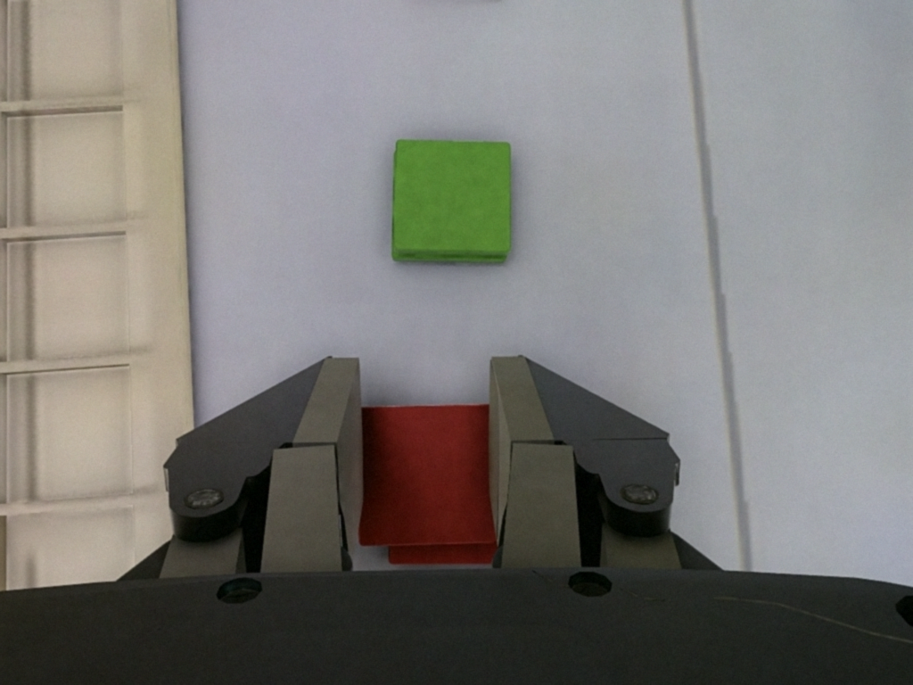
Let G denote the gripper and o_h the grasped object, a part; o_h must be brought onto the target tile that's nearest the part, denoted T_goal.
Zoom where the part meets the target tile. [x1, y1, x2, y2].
[250, 330, 570, 650]
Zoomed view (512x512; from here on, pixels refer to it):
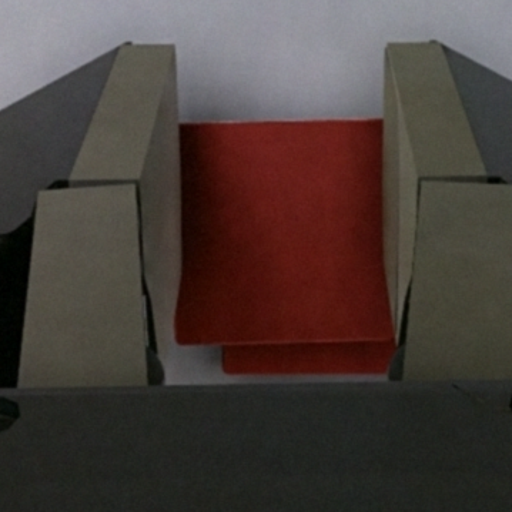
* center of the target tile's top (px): (321, 274)
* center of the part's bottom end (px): (283, 229)
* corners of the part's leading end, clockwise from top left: (173, 122), (388, 118), (394, 335), (176, 341)
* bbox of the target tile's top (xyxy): [220, 174, 420, 376]
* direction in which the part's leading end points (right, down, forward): [-0.03, 0.05, 1.00]
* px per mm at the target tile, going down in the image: 7.7
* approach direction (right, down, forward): [-0.04, 0.17, 0.98]
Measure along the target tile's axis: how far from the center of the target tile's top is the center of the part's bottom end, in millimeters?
Unclear from nearly end-on: roughly 6 to 25 mm. A look from the side would settle it.
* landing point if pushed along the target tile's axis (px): (283, 230)
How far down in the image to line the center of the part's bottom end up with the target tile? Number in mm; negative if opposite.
5.6
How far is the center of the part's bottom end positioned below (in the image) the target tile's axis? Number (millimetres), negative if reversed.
-5.6
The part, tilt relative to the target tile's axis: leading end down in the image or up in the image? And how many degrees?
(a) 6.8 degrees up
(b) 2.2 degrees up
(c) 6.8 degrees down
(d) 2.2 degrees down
a
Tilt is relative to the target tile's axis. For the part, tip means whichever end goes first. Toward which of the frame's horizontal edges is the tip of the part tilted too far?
Toward the top edge
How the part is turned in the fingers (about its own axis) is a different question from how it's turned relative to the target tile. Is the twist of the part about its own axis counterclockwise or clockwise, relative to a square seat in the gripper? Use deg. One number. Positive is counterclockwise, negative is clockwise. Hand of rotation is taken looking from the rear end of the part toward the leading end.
0.6
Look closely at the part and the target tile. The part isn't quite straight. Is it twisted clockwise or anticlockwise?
anticlockwise
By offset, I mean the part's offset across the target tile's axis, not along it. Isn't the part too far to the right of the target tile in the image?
No
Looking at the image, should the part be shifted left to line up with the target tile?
No
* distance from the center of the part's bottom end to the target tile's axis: 7.5 mm
